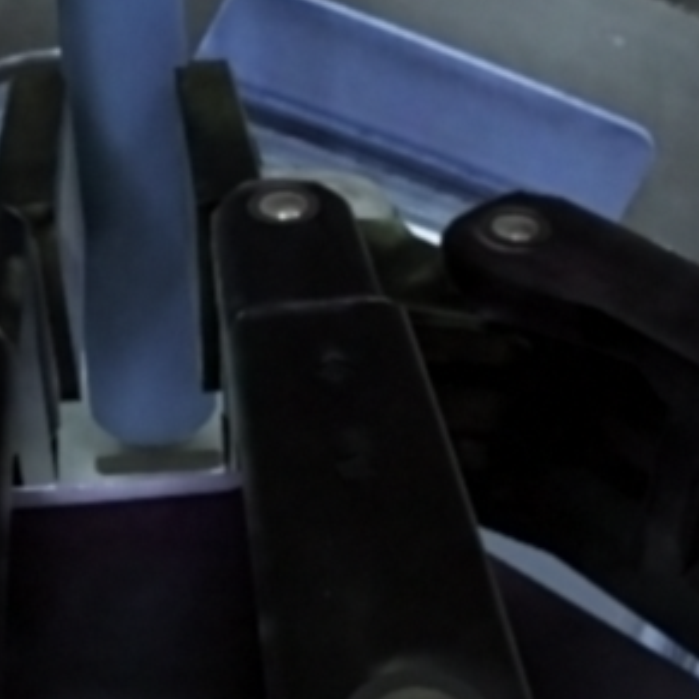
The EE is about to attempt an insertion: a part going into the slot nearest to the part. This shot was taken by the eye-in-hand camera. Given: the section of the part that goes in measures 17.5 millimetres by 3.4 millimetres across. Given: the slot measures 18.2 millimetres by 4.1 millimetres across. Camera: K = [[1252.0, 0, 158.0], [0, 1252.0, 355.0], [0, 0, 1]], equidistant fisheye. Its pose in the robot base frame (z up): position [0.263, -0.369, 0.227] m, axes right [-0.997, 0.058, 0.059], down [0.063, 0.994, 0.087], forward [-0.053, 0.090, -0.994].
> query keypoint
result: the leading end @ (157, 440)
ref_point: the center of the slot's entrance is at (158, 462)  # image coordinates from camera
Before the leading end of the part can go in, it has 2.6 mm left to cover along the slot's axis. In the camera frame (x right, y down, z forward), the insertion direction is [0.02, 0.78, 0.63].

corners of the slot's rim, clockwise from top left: (93, 455), (221, 448), (224, 468), (94, 476)
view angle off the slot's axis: 46 deg
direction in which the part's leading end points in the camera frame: [0.07, 0.78, 0.62]
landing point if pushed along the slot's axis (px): (157, 454)

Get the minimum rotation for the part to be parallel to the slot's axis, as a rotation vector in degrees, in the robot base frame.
[-1, -2, -3]

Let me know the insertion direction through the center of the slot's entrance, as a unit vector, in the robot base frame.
[0.00, 0.83, -0.56]

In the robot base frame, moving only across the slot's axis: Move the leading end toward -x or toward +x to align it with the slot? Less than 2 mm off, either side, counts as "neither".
neither

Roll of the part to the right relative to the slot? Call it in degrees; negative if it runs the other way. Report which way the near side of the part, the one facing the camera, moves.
-1

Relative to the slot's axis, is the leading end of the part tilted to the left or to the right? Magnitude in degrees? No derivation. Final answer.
right, 3 deg

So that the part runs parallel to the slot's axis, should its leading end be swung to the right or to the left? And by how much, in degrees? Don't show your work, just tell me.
left, 3 deg

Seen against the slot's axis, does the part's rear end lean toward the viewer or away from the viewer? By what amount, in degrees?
away, 1 deg

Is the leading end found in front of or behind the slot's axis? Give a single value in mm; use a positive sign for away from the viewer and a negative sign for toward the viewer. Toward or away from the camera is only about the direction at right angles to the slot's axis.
+1.6

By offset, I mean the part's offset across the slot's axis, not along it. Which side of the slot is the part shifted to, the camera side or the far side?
The far side, 1.6 mm.
